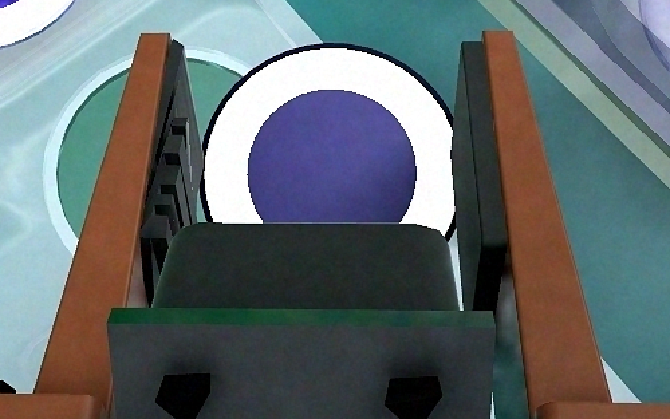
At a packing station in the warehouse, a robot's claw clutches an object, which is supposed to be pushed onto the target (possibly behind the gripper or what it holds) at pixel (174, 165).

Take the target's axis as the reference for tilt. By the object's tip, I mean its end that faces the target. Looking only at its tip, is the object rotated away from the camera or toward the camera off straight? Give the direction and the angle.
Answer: Away from the camera, 8°
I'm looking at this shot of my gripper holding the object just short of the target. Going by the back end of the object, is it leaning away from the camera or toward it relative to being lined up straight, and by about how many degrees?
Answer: Toward the camera, 8°
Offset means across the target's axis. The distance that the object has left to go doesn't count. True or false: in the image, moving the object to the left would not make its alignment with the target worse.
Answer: True
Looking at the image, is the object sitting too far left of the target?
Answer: No
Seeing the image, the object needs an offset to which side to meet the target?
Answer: The left
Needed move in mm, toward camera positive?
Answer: -9.8 mm
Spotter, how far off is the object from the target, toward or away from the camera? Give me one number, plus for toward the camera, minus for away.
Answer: +9.8 mm
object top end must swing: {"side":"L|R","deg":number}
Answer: {"side":"R","deg":4}
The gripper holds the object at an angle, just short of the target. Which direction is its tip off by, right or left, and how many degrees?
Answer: Right, 4 degrees
